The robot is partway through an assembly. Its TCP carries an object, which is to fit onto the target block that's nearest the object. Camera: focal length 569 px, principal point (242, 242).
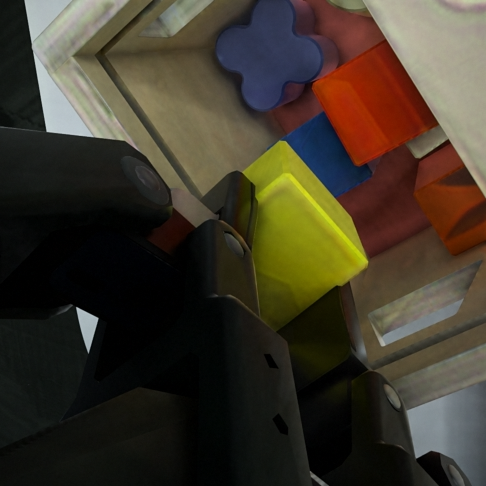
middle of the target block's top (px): (317, 162)
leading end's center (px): (276, 213)
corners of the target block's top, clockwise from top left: (263, 149), (330, 105), (374, 176), (306, 215)
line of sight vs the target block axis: 16 degrees
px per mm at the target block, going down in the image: 2.7
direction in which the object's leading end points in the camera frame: [0.03, -0.43, 0.90]
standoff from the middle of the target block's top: 60 mm
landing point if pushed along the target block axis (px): (318, 168)
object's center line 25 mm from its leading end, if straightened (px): (248, 243)

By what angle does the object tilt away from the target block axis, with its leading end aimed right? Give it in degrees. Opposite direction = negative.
-16

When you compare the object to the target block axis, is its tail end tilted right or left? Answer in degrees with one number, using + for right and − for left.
16

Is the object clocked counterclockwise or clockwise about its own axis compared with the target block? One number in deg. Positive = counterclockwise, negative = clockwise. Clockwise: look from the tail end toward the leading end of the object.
5

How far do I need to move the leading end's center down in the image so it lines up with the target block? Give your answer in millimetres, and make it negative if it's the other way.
-2

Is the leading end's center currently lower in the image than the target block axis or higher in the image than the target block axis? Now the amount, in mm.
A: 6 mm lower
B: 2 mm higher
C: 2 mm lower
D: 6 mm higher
C

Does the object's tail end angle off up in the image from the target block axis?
no

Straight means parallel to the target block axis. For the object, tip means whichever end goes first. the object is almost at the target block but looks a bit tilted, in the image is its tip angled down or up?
its tip is angled up.

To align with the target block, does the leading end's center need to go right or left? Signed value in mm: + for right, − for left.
0

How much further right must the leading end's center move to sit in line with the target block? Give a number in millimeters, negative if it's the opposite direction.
0
